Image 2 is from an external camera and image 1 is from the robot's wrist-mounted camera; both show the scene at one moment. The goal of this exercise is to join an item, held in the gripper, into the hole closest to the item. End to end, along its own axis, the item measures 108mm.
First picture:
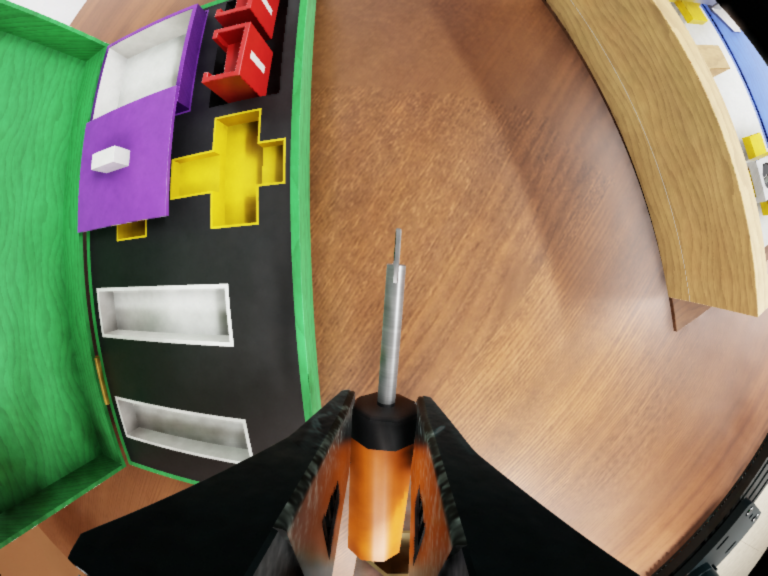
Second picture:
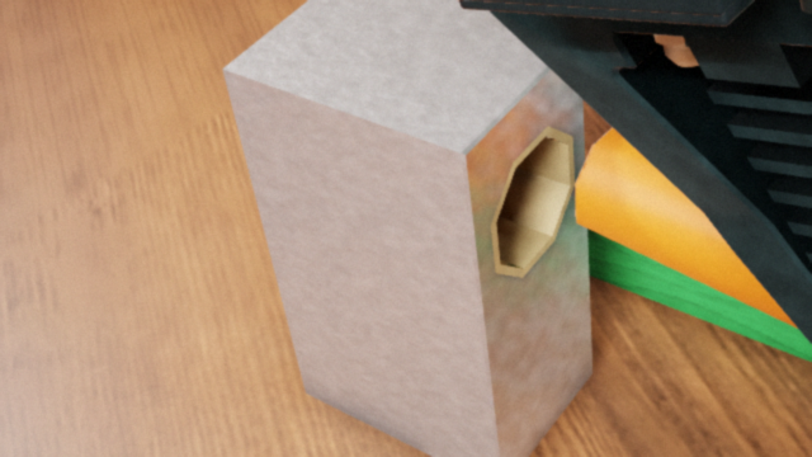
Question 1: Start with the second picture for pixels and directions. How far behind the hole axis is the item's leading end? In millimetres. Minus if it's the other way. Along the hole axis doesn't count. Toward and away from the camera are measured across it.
4.7
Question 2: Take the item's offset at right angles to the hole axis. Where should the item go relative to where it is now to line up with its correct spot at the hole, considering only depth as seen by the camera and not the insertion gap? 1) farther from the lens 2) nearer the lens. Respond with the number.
2
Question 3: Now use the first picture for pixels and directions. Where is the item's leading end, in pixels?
[374, 544]
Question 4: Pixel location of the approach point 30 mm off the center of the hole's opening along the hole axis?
[399, 498]
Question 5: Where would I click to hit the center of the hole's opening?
[400, 552]
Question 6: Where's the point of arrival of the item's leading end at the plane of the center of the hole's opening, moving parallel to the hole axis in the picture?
[375, 556]
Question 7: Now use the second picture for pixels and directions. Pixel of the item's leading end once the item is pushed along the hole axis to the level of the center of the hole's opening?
[563, 159]
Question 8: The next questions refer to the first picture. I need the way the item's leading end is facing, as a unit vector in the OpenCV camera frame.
[-0.07, 0.99, 0.09]
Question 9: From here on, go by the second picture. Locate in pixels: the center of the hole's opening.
[534, 203]
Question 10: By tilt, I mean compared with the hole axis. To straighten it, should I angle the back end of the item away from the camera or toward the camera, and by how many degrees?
Away from the camera, 3 degrees
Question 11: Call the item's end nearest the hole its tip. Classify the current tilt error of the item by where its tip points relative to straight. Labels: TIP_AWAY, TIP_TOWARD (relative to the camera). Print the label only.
TIP_AWAY
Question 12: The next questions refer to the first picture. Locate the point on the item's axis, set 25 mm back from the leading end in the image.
[378, 497]
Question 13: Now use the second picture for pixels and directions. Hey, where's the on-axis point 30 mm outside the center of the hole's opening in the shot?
[704, 265]
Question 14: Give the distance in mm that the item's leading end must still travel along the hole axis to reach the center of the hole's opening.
7.6 mm
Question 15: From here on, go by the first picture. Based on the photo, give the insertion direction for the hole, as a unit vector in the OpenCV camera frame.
[0.03, 0.99, 0.11]
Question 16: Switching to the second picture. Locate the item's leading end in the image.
[604, 172]
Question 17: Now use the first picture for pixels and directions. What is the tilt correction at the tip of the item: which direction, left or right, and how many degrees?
Right, 6°
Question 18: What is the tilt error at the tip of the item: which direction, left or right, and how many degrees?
Left, 6°
